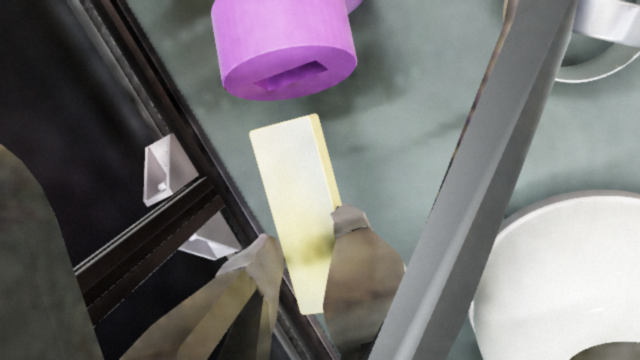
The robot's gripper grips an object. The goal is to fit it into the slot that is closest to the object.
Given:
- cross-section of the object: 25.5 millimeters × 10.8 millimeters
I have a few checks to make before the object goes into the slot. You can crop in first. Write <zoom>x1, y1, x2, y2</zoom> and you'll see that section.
<zoom>90, 0, 440, 350</zoom>
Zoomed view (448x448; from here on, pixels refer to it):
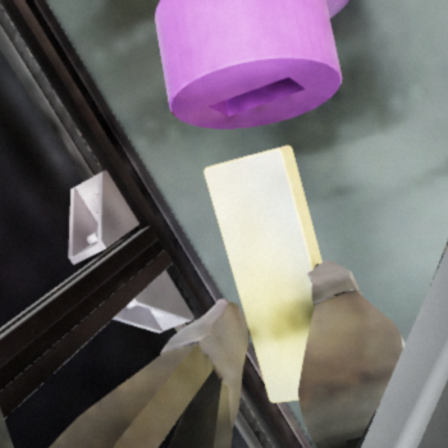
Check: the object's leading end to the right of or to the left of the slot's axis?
Left
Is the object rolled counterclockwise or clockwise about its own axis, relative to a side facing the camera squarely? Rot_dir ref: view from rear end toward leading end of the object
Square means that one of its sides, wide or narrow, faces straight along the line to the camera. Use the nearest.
Counterclockwise
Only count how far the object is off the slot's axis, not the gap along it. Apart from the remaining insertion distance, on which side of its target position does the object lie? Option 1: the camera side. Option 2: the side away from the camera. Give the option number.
2
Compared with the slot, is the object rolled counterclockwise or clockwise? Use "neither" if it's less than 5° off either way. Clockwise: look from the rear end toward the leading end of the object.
neither
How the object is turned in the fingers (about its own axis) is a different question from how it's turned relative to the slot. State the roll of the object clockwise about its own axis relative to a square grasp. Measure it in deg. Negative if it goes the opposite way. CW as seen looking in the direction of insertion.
-5.6
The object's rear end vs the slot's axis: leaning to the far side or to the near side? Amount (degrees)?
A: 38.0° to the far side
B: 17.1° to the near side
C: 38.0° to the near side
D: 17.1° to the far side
D
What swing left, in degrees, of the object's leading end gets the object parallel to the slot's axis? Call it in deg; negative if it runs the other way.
-4.9
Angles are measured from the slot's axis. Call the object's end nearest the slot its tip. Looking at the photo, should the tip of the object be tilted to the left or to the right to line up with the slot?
To the right.
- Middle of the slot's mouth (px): [257, 97]
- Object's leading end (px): [247, 156]
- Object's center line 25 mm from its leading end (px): [269, 236]
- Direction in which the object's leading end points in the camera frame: [-0.26, -0.96, -0.14]
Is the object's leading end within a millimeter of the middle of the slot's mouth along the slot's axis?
No
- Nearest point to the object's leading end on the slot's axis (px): [266, 150]
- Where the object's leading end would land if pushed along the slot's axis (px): [237, 103]
